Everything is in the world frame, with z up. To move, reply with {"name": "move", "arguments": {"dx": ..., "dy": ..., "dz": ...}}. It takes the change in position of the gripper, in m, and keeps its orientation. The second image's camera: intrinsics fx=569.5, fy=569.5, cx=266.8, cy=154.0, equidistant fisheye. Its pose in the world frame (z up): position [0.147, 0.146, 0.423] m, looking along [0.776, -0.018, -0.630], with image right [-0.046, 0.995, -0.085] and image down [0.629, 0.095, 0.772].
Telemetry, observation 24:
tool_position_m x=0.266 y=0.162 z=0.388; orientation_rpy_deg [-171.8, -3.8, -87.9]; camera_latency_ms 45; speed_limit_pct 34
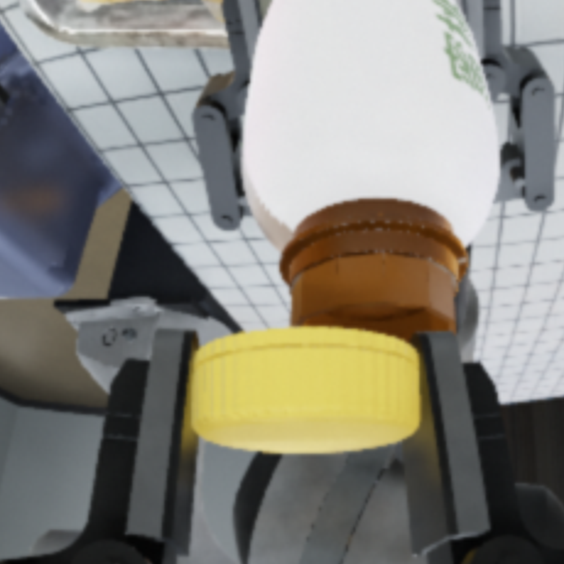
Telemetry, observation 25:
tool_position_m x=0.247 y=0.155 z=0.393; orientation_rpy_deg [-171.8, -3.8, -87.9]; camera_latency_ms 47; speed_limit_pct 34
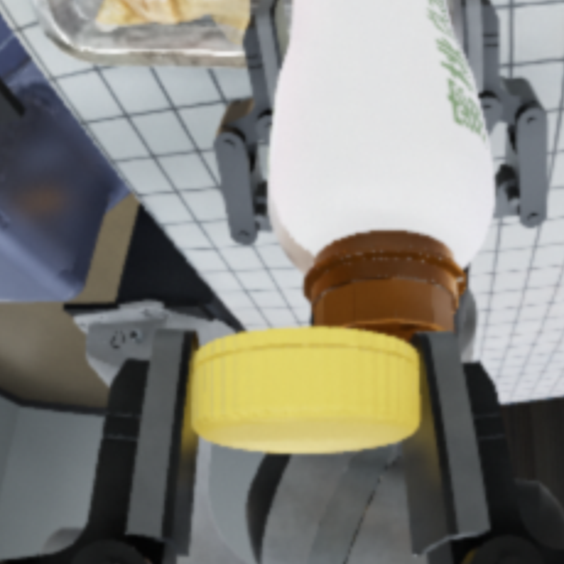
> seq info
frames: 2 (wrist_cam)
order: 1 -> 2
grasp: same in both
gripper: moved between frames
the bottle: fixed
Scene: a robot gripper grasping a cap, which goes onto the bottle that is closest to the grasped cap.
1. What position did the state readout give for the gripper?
x=0.247 y=0.155 z=0.393

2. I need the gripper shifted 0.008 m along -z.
{"name": "move", "arguments": {"dx": 0.000, "dy": 0.000, "dz": -0.008}}
